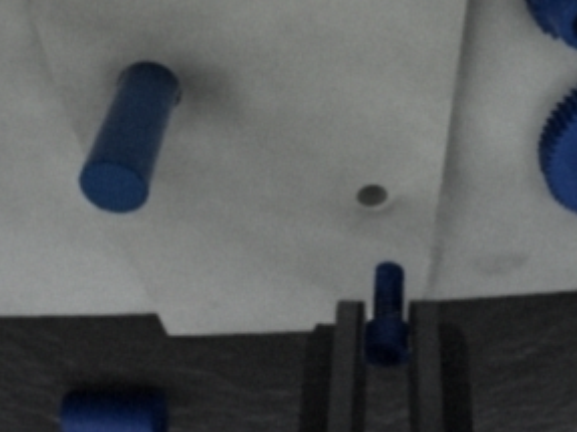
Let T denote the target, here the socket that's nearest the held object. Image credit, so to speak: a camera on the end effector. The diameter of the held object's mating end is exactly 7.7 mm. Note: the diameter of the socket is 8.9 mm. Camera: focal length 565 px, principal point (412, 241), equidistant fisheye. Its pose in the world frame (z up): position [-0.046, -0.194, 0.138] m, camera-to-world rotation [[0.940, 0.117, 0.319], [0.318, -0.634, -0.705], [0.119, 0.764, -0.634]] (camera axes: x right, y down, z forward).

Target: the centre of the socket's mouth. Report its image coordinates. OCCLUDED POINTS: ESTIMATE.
(372, 196)
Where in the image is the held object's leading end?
(389, 270)
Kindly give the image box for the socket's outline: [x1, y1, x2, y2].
[357, 185, 387, 206]
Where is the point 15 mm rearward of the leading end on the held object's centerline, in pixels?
(387, 316)
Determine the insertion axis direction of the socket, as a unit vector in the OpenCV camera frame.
[-0.12, -0.76, 0.63]
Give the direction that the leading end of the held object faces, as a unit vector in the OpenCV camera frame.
[0.01, -0.75, 0.66]
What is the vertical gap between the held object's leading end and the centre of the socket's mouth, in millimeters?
26.8 mm
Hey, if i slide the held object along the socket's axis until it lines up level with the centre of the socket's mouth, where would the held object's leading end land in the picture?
(381, 198)
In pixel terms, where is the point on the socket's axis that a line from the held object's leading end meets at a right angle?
(379, 267)
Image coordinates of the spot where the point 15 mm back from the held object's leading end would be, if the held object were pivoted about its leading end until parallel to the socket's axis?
(395, 317)
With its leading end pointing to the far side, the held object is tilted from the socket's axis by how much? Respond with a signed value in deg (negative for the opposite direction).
+2
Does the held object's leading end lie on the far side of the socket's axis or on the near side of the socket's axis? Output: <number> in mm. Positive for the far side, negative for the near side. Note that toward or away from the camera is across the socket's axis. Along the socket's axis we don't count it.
+1.5
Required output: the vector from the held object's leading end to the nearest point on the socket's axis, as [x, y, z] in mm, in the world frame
[-2.9, 0.5, 0.0]
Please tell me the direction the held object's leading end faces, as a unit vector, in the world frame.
[0.13, 0.02, -0.99]
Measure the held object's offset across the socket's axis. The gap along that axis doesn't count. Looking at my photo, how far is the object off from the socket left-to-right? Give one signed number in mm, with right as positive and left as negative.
+2.6 mm
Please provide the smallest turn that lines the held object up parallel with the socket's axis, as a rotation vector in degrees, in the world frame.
[-1, 7, 0]
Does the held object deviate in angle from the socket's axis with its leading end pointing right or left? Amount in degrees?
right, 7°
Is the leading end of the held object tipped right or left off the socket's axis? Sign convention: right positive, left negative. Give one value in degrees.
+7
